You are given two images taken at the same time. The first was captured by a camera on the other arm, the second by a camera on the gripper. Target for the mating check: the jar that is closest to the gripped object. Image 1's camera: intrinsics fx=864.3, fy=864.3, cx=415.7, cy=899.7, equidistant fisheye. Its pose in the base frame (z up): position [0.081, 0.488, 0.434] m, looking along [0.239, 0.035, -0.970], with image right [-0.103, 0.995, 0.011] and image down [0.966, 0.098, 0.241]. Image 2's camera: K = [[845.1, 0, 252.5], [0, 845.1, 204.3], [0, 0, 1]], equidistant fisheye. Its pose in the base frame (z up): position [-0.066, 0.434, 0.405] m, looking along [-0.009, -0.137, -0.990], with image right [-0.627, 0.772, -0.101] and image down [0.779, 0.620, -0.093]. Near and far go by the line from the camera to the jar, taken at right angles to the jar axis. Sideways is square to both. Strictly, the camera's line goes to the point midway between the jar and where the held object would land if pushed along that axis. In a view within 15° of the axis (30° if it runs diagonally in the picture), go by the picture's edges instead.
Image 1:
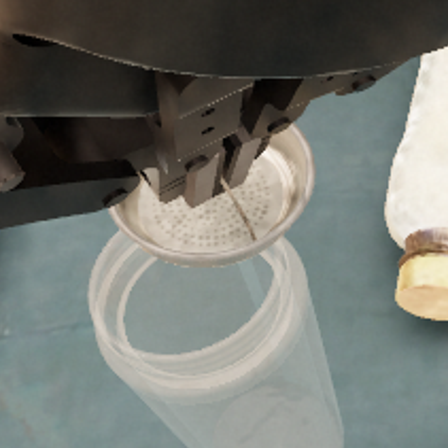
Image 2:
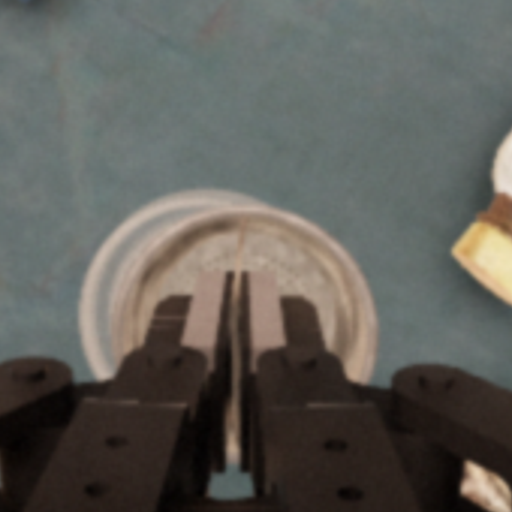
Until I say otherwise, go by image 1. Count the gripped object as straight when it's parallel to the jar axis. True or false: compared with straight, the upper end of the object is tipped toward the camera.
True
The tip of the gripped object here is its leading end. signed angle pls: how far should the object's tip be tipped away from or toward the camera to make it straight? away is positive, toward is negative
-8°
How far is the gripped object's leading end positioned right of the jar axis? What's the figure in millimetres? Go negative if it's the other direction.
16
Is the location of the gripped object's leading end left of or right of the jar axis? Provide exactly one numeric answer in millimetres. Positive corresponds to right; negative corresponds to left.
16
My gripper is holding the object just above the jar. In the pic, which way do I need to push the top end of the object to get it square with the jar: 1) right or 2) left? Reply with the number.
2
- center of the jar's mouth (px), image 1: (182, 273)
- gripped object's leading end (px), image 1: (210, 199)
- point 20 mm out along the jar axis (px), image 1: (165, 243)
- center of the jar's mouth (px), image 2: (191, 317)
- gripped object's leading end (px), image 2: (244, 323)
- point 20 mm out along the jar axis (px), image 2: (176, 321)
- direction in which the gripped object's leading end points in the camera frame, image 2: [-0.01, -0.07, 1.00]
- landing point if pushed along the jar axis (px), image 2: (257, 318)
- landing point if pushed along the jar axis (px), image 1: (229, 244)
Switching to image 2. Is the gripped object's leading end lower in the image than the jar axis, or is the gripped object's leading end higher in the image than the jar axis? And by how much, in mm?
0 mm
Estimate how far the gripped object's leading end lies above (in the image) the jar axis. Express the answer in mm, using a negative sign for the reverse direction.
0
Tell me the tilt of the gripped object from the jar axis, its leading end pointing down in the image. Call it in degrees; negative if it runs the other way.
-9
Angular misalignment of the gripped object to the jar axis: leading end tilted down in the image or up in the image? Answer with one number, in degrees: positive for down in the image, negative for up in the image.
-9
